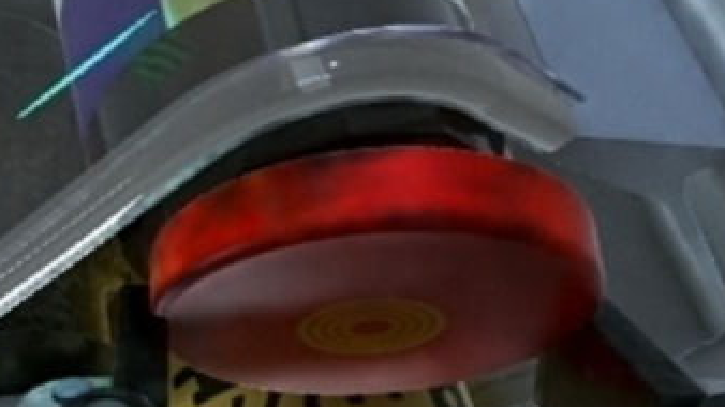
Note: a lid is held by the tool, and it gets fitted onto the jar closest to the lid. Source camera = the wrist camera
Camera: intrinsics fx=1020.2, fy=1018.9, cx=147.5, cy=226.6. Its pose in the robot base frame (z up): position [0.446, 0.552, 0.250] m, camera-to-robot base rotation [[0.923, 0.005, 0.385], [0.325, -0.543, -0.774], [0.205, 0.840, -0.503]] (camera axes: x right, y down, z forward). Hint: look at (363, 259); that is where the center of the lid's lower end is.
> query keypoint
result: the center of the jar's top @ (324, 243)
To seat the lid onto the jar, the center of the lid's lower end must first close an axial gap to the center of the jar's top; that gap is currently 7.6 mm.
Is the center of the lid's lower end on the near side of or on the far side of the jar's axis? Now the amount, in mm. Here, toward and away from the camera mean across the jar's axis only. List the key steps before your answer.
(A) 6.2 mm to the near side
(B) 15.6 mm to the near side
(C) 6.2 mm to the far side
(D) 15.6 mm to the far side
Leading end at (363, 259), jar at (324, 243)
Gap along the axis ≈ 7.6 mm
Pushed straight on, it lands at (348, 216)
Its miss has a component of 18.0 px to the near side
Scale that way ≈ 2.91 px/mm
Offset = 18.0 / 2.91 = 6.2 mm
Final answer: A

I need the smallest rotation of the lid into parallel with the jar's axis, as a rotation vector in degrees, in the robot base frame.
[-7, 10, 0]

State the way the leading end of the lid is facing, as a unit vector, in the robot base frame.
[0.18, 0.12, -0.98]

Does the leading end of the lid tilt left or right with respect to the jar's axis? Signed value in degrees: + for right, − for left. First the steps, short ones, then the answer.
Leading end at (363, 259)
10 mm back along its center line: (370, 321)
If it were straight, that would be at (385, 318)
The difference has a component of 15.2 px left
At about 7.03 px/mm, that's 15.2 / 7.03 = 2.2 mm
Its back end leans asin(2.2 / 10) = 13° that way, so its leading end points right
Final answer: +13

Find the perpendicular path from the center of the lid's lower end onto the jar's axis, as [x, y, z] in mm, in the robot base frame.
[0.0, -7.8, 0.0]

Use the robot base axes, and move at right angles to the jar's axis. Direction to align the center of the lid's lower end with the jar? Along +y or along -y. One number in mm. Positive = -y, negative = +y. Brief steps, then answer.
Move right ≈ -4.8 mm, along [0.79, 0.61, 0.00]
Move to the far side ≈ 6.2 mm, along [0.61, -0.79, 0.00]
y: -4.8 × 0.61 + 6.2 × -0.79 = -7.8 mm
Final answer: +7.8
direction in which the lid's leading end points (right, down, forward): [0.01, -0.88, 0.47]
